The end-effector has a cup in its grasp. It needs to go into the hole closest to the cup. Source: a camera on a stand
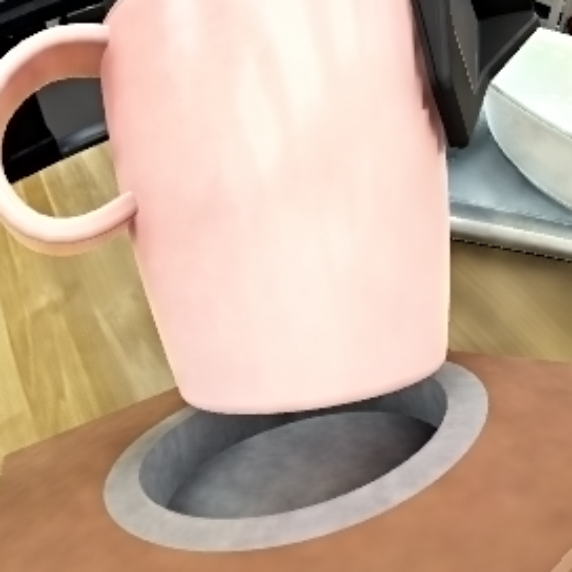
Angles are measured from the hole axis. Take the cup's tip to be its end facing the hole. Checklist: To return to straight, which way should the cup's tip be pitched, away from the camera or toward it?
The tip should be pitched 6.4° away from the camera.
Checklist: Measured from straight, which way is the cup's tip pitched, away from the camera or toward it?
The tip is pitched 6.4° toward the camera.
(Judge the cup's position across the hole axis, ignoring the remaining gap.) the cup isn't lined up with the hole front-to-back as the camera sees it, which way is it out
back, away from the camera
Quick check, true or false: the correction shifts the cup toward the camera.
True
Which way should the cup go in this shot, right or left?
It should go left.
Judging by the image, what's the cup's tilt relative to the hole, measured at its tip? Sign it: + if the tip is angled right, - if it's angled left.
-6.4°
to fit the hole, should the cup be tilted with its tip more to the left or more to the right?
right
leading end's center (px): (314, 377)
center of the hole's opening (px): (288, 423)
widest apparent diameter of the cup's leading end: 265 px
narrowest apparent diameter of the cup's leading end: 54 px
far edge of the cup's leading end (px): (303, 359)
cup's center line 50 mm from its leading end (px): (273, 109)
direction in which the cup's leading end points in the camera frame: [0.15, 0.98, 0.10]
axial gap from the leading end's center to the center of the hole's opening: 4.7 mm
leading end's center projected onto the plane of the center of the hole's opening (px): (320, 401)
